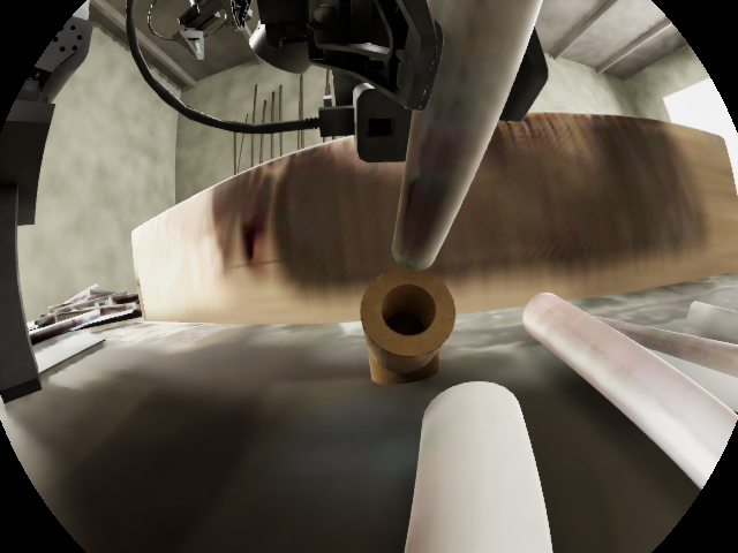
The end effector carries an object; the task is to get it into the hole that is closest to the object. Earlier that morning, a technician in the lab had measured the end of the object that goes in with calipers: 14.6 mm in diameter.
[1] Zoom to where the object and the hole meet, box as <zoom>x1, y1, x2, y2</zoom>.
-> <zoom>260, 60, 620, 420</zoom>
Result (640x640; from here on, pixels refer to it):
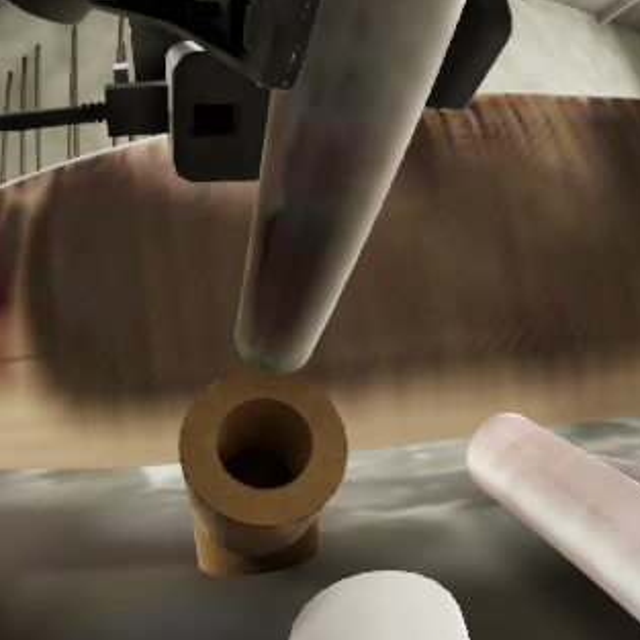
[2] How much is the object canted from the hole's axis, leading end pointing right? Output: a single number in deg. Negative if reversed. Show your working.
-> Leading end at (272,344)
50 mm back along its center line: (358,53)
If it were straight, that would be at (306,56)
The difference has a component of 52.3 px right
At about 10.22 px/mm, that's 52.3 / 10.22 = 5.1 mm
Its rear end leans asin(5.1 / 50) = 6° that way, so its leading end points left
Answer: -6
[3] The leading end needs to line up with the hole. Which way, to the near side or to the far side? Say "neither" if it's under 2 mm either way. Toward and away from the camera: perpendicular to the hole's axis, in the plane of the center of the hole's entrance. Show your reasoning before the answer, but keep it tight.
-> Leading end at (272,344), hole at (264,442)
Gap along the axis ≈ 9.8 mm
Pushed straight in, it lands at (267,373)
Its miss has a component of 68.1 px to the far side
Scale that way ≈ 4.96 px/mm
Offset = 68.1 / 4.96 = 13.7 mm
Answer: Near side
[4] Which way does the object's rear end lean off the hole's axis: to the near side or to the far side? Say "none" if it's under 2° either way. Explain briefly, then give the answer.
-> If it were straight, the object would be seen about 34° from end-on
It's seen about 39° from end-on
Its rear end leans 39 - 34 = 5° to the far side, so its leading end points to the near side
Answer: Far side
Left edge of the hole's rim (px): (216,433)
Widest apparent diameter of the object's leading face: 77 px
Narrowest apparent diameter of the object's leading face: 60 px
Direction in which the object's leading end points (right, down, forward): [-0.07, 0.53, 0.84]
